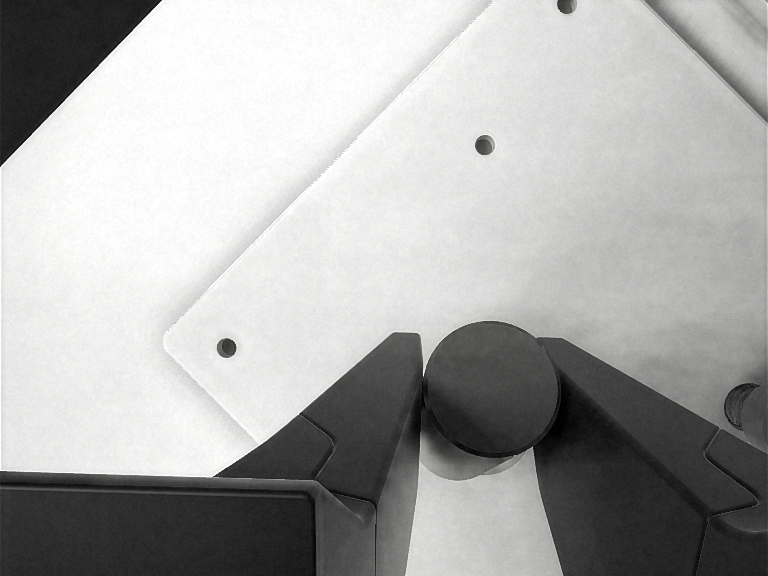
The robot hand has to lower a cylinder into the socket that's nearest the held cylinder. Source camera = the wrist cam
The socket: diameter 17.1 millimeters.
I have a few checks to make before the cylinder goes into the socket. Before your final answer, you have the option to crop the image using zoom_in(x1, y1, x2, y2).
zoom_in(290, 236, 630, 576)
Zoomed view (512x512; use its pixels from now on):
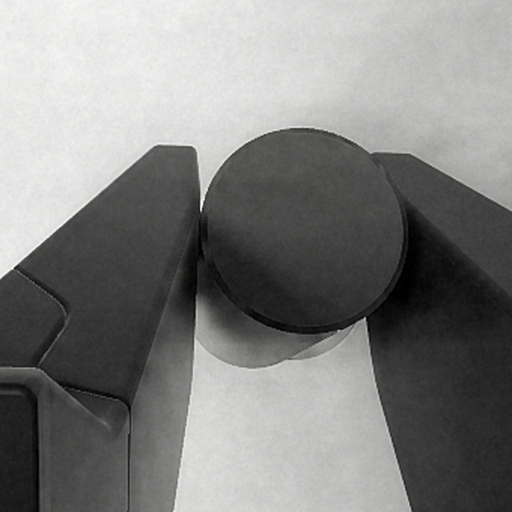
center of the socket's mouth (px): [294, 290]
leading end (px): [250, 298]
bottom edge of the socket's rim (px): [294, 359]
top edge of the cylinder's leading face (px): [249, 229]
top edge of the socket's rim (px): [294, 221]
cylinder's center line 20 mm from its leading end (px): [267, 276]
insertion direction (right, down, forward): [0.02, -0.02, 1.00]
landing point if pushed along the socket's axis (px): [245, 283]
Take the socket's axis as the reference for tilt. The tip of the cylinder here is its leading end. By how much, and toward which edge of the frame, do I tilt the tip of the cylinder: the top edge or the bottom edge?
18° toward the top edge
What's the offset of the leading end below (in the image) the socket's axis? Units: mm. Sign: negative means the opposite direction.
-1
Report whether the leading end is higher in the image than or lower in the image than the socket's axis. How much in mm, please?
1 mm higher
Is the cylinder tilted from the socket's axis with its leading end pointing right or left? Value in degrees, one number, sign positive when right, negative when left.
-1
